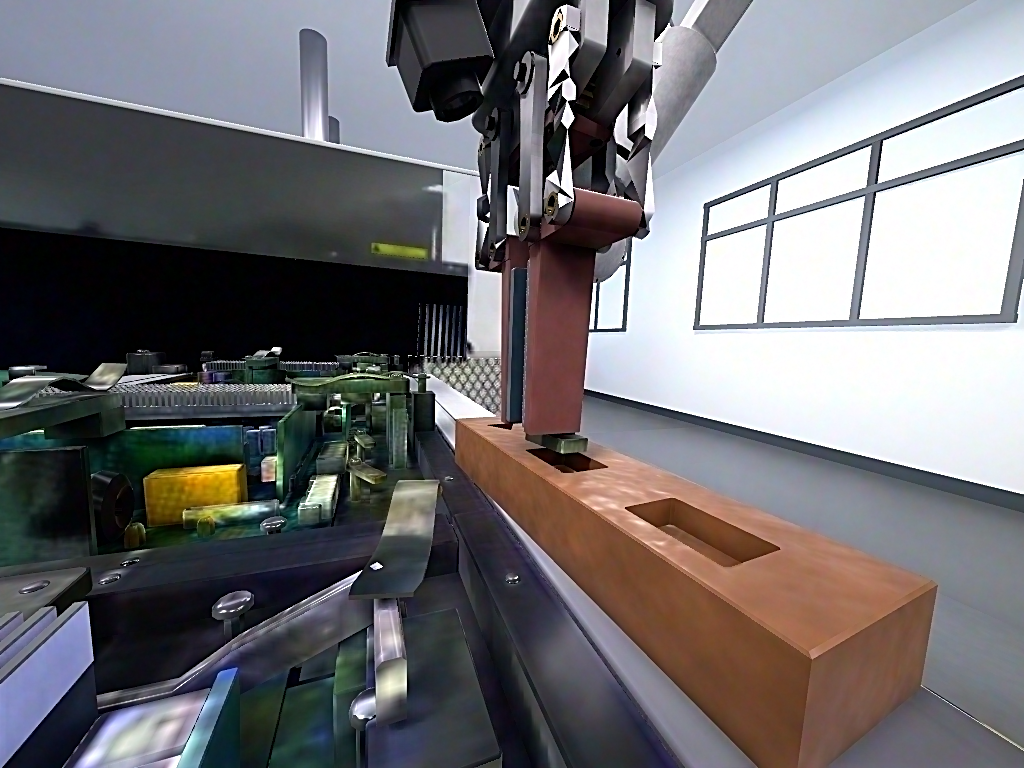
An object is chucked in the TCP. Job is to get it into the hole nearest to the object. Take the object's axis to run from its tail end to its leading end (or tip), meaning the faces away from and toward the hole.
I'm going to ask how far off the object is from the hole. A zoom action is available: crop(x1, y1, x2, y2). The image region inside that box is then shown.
crop(470, 390, 620, 540)
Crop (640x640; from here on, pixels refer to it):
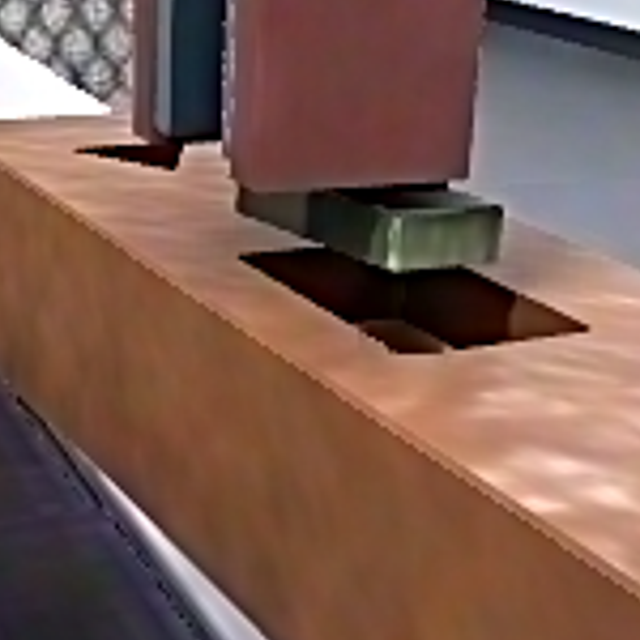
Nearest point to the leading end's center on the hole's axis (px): [405, 253]
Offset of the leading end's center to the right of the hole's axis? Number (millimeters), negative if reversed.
-4
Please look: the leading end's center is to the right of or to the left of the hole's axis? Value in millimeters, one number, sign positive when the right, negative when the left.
-4
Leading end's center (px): [362, 235]
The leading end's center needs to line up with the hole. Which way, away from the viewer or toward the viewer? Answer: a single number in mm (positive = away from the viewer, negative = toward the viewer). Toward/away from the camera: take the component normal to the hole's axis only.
-5
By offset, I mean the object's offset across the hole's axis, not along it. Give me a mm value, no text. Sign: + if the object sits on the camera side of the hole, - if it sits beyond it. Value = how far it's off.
-5
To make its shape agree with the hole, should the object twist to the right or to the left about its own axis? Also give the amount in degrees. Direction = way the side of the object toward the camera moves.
Left, 7.5°
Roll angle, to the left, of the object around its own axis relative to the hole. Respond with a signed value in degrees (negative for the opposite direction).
-7.5
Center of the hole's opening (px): [403, 290]
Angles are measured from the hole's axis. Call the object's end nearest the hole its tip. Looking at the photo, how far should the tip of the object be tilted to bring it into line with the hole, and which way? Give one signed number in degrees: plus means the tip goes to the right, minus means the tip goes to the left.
2.2°
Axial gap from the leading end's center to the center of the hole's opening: 3 mm
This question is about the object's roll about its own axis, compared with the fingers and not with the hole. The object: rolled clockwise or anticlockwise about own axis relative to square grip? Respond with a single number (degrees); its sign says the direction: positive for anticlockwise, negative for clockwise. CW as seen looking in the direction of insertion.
10.6
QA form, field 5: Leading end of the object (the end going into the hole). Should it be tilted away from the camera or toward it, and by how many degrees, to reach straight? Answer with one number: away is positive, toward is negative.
3.0°
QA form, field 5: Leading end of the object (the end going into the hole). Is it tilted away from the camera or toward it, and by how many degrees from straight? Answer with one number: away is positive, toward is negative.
-3.0°
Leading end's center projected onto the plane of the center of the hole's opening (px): [360, 271]
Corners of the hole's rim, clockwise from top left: [232, 255], [402, 237], [598, 330], [406, 357]
